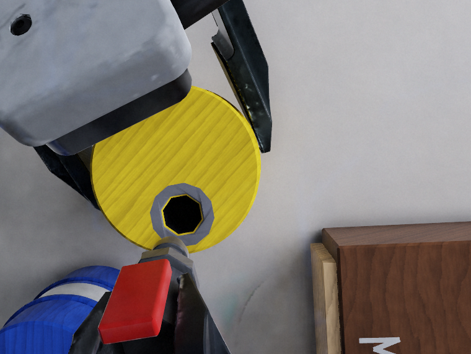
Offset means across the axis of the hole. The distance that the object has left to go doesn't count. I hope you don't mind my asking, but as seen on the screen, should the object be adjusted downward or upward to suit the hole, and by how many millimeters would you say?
Upward, 8.7 mm
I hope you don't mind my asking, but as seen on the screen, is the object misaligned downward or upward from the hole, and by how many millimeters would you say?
Downward, 8.7 mm
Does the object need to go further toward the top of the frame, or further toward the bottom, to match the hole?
Further toward the top
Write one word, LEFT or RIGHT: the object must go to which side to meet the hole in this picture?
RIGHT
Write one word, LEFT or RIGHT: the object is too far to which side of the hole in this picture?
LEFT
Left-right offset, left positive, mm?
1.8 mm
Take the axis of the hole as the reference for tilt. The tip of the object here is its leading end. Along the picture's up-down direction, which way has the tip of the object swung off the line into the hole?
Upward
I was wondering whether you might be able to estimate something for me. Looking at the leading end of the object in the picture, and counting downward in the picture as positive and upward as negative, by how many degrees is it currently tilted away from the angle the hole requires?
-14°
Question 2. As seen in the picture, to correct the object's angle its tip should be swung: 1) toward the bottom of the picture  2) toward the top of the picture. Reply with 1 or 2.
1
